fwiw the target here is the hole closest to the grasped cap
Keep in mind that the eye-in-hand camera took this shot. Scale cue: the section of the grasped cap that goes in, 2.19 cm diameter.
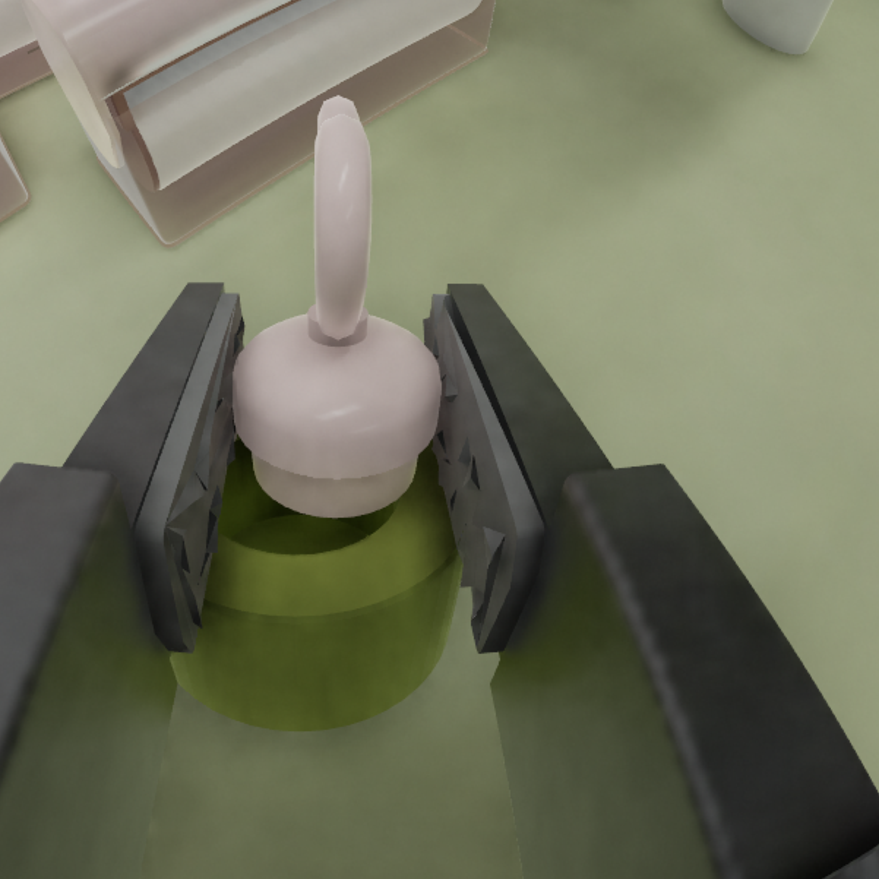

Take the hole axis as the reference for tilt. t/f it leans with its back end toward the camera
true
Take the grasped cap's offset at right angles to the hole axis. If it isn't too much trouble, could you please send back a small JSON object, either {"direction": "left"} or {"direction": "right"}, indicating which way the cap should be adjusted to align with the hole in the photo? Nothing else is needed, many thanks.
{"direction": "left"}
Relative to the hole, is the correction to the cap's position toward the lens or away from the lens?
Toward the lens
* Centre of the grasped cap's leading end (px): [334, 461]
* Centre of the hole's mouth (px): [297, 483]
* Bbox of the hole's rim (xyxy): [195, 427, 400, 555]
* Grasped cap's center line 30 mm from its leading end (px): [339, 205]
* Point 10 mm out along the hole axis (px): [296, 408]
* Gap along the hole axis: 1.2 mm
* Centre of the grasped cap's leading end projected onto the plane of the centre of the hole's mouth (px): [334, 469]
